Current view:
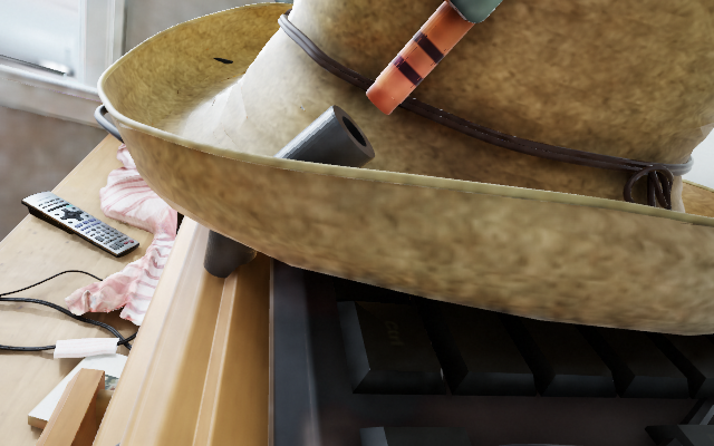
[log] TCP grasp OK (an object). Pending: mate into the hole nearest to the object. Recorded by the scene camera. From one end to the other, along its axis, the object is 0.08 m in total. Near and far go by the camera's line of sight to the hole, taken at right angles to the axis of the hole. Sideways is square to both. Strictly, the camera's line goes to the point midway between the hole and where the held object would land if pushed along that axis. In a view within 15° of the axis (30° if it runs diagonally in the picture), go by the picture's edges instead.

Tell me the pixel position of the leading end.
(376, 104)
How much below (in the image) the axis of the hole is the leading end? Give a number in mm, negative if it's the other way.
-2
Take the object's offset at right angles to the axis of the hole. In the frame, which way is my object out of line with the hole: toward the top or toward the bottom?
top
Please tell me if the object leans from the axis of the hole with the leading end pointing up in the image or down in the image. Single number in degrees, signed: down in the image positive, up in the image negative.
8.2
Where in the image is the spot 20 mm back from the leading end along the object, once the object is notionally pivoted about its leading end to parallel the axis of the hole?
(446, 46)
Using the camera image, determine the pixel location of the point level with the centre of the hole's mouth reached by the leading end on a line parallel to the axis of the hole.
(350, 126)
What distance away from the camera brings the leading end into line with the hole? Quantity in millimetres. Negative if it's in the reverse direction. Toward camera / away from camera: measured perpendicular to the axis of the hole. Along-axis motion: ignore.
0
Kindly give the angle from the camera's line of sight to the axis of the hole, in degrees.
77.8 degrees
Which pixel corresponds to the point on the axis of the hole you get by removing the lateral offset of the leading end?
(380, 110)
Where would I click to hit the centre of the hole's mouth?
(354, 131)
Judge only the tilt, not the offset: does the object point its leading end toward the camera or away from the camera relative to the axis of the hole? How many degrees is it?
Away, 1.8 degrees
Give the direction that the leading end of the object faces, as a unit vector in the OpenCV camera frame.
[-0.66, 0.65, 0.38]
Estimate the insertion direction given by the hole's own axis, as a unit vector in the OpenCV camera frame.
[-0.76, 0.56, 0.33]
